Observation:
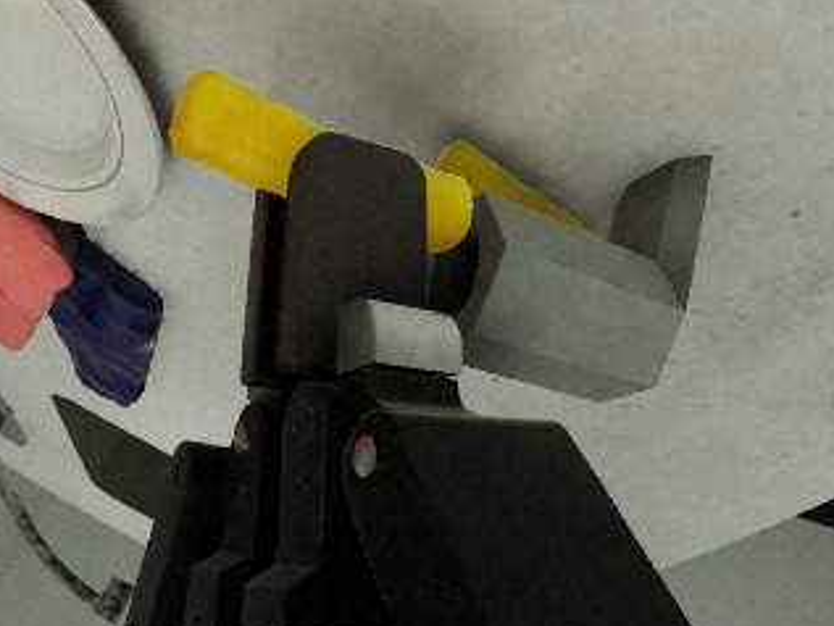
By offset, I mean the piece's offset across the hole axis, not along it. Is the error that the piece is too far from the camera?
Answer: No
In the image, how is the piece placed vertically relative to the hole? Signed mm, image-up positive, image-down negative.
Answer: +9.2 mm
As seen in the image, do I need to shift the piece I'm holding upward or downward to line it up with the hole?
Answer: downward
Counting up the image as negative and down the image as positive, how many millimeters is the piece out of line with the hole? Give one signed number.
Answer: -9.2 mm
